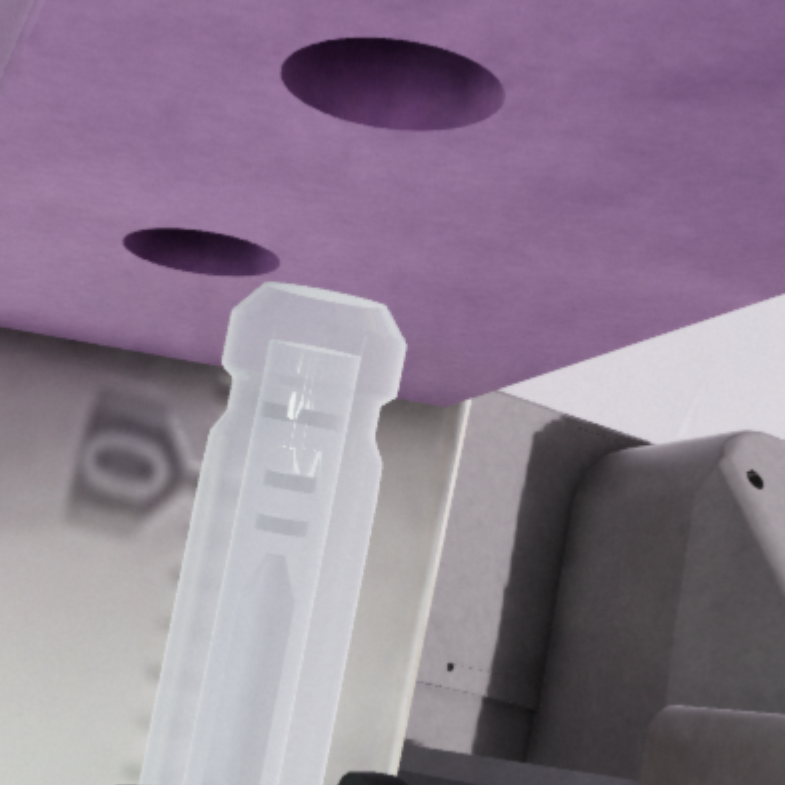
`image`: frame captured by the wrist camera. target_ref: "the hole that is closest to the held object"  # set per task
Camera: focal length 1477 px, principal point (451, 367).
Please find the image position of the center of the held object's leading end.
(326, 295)
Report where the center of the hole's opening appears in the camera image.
(392, 87)
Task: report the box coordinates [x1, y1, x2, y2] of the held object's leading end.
[243, 277, 408, 312]
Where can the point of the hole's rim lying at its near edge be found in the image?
(400, 39)
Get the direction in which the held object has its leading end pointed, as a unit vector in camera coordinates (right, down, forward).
[0.19, -0.98, 0.05]
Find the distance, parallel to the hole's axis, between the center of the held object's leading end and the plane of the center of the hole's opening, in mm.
10.5 mm
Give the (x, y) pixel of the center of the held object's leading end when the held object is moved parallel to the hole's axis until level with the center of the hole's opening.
(346, 121)
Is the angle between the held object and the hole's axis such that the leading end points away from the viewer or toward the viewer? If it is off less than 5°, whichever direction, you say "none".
toward
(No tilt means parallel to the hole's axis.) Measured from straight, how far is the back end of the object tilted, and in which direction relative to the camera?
10.0°, away from the camera
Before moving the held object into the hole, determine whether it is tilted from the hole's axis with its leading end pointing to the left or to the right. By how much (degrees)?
4.5° right
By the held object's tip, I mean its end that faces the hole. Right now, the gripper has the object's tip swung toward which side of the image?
Right
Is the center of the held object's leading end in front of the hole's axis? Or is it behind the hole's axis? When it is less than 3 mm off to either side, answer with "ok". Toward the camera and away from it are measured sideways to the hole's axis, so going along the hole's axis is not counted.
behind
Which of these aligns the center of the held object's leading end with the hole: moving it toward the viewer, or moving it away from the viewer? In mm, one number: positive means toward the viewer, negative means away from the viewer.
5.8
